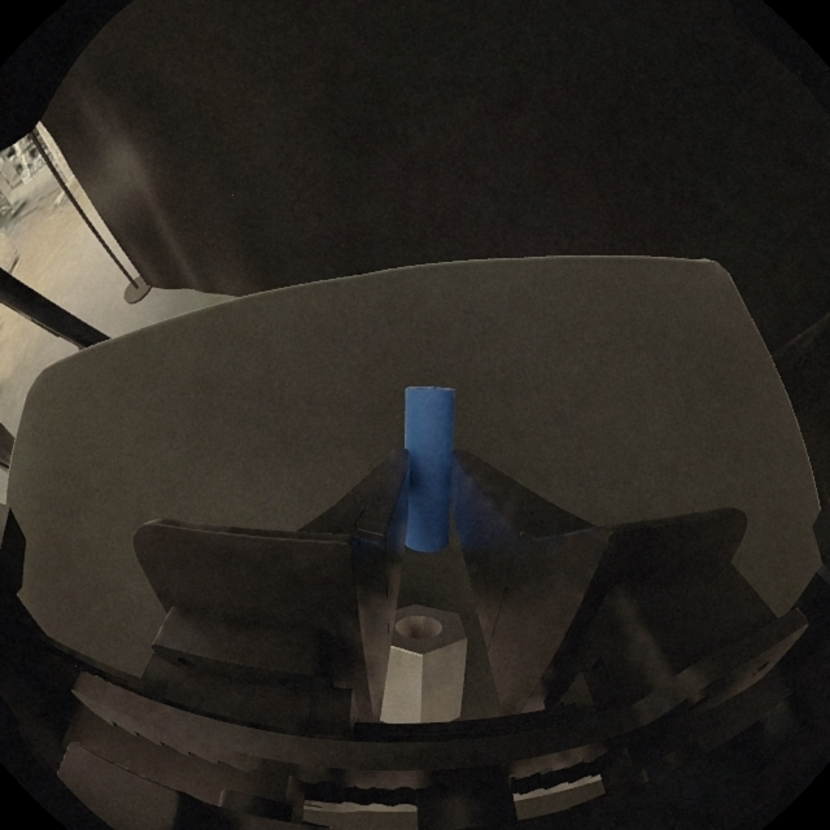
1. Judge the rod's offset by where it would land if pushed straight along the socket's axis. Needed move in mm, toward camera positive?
-2 mm

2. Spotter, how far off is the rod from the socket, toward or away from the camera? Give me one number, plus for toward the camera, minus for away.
+2 mm

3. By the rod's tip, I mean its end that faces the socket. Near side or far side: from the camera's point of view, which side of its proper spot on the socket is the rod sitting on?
Near side

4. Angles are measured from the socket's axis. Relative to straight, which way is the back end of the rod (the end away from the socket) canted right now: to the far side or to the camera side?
Camera side

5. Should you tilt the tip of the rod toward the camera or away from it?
toward

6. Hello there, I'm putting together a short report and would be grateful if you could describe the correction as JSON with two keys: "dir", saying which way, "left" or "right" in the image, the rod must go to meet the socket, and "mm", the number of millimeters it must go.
{"dir": "left", "mm": 2}
